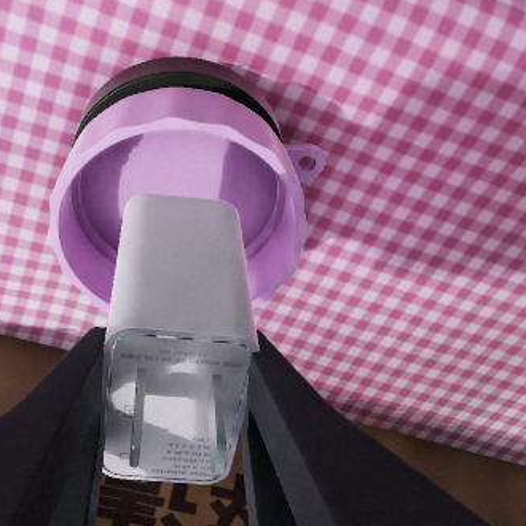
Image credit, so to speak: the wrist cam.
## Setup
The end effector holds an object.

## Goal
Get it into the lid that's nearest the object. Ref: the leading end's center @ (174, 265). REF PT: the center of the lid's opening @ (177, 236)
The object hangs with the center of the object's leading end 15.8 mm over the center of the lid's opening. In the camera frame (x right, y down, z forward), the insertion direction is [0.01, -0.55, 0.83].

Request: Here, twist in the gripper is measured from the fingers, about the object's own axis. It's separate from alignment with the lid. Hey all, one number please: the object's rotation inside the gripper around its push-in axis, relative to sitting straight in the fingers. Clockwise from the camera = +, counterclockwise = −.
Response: 6°
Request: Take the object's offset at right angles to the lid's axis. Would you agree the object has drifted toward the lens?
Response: Yes
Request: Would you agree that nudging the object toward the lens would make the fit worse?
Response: Yes
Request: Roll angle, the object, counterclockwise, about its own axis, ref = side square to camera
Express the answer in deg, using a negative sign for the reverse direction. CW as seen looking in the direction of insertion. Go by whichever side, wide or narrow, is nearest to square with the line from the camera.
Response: -6
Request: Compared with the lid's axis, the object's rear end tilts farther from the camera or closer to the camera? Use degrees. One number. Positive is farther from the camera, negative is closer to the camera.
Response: -1
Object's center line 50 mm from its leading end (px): (172, 444)
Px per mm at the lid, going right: 3.8
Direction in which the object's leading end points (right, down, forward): [0.00, -0.54, 0.84]
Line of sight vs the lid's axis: 36°
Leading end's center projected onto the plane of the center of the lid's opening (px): (175, 227)
